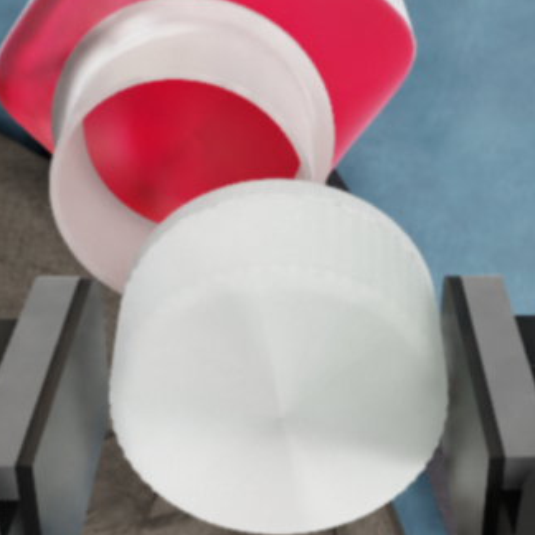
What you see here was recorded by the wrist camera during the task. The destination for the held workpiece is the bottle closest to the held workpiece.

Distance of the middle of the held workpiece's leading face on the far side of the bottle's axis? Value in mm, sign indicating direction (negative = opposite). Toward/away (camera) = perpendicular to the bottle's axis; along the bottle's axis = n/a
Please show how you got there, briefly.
Leading end at (281, 315), bottle at (183, 197)
Gap along the axis ≈ 7.5 mm
Pushed straight on, it lands at (282, 286)
Its miss has a component of 79.4 px farther from the camera
Scale that way ≈ 6.61 px/mm
Offset = 79.4 / 6.61 = 12.0 mm
=> +12.0

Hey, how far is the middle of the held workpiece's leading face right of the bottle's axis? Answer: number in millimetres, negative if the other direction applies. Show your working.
Leading end at (281, 315), bottle at (183, 197)
Gap along the axis ≈ 7.5 mm
Pushed straight on, it lands at (282, 286)
Its miss has a component of 107.6 px right
Scale that way ≈ 7.56 px/mm
Offset = 107.6 / 7.56 = 14.2 mm
=> +14.2

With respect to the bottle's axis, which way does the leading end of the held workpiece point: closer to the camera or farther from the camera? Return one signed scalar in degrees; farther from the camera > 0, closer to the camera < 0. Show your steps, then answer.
Leading end at (281, 315)
10 mm back along its center line: (280, 362)
If it were straight, that would be at (280, 358)
The difference has a component of 4.5 px farther from the camera
At about 6.83 px/mm, that's 4.5 / 6.83 = 0.7 mm
Its rear end leans asin(0.7 / 10) = 4° that way, so its leading end points closer to the camera
=> -4

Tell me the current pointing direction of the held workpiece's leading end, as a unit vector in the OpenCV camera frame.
[-0.08, -0.50, 0.86]

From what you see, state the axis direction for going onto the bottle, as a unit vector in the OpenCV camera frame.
[-0.08, -0.44, 0.89]
